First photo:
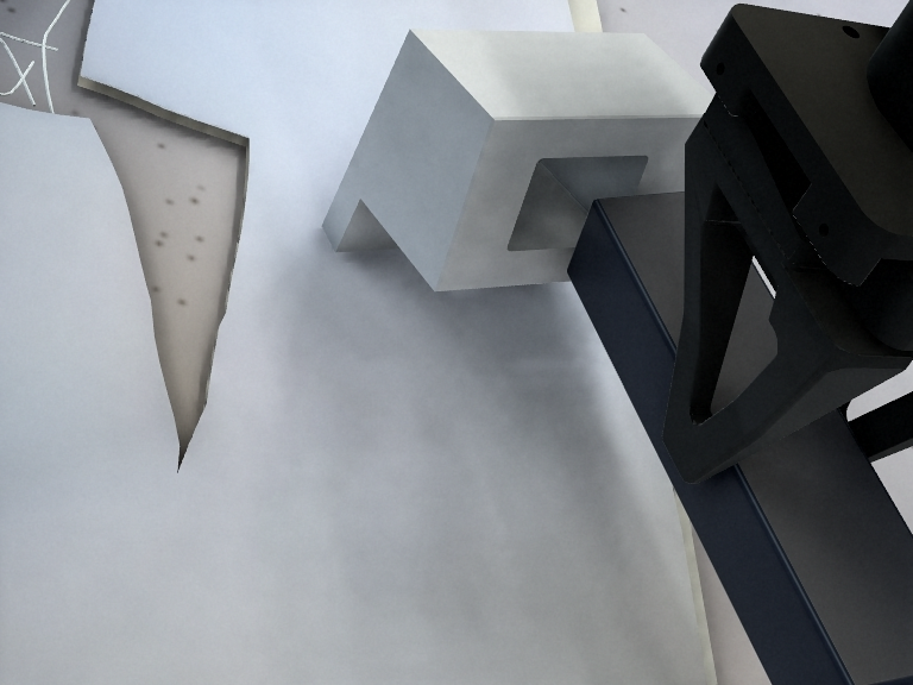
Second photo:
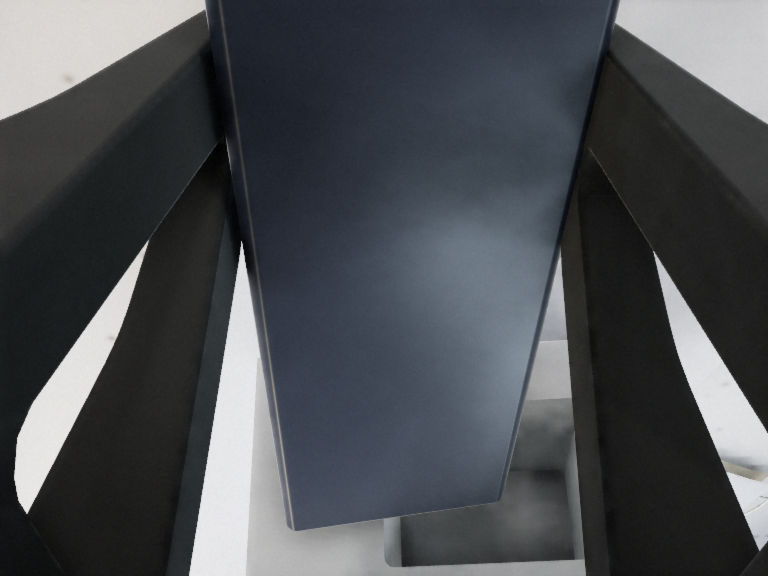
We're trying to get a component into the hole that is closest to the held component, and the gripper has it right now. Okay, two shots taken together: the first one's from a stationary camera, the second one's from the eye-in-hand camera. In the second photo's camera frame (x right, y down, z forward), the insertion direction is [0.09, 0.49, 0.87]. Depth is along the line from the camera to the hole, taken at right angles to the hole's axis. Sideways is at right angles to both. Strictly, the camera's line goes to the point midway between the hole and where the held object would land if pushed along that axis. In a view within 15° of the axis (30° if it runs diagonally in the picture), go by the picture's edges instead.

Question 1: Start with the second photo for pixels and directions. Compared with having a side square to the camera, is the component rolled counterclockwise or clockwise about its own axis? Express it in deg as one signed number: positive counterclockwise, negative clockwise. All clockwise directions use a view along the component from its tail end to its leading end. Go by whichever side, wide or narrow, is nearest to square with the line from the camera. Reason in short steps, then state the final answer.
Across its leading end, its midline runs from (280, 460) to (484, 432)
Square to the camera, that would run from (280, 443) to (487, 448)
So it's rolled about 10° counterclockwise
Answer: 10
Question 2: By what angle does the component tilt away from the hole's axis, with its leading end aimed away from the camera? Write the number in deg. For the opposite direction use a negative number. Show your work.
If it were straight, the component would be seen about 20° from end-on
It's seen about 30° from end-on
Its tail end leans 30 - 20 = 10° farther from the camera, so its leading end points closer to the camera
Answer: -10
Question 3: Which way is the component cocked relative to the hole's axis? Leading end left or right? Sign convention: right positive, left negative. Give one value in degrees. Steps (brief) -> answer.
Leading end at (383, 446)
50 mm back along its center line: (388, 238)
If it were straight, that would be at (343, 302)
The difference has a component of 50.9 px right
At about 8.27 px/mm, that's 50.9 / 8.27 = 6.2 mm
Its tail end leans asin(6.2 / 50) = 7° that way, so its leading end points left
Answer: -7
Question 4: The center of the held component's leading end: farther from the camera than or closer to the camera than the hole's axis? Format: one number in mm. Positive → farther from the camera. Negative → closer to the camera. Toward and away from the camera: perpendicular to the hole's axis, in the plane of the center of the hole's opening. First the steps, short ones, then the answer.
The second photo: leading end at (383, 446), hole at (486, 479)
The first photo: leading end at (637, 228), hole at (578, 203)
Let g be the gap along the axis, d the offset away from the second photo's camera, and s the offset to the right in the second photo
s ≈ -16.2 mm
In the second photo it looks 4.8 mm out along the axis: 0.3 g + 0.94 d + 0.16 s = 4.8
In the first photo it looks 15.2 mm out along the axis: 0.76 g + 0.44 d - 0.48 s = 15.2
Solving: g = 6.4 mm, d = 5.8 mm
Answer: 5.8
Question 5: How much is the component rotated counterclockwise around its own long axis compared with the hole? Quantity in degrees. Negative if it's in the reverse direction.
9
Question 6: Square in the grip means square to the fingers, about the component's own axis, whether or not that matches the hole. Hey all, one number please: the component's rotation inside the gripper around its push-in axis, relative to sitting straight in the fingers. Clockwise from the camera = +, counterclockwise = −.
-11°
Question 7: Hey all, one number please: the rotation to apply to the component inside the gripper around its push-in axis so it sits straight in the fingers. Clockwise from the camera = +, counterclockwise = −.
11°
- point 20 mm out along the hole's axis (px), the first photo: (620, 248)
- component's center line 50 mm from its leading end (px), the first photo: (716, 375)
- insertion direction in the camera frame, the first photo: [-0.47, -0.60, 0.64]
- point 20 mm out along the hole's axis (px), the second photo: (487, 438)
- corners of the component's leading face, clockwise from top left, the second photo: (273, 392), (466, 367), (503, 504), (287, 536)
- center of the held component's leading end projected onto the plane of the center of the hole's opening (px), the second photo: (387, 458)
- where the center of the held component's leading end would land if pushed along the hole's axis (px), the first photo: (624, 215)
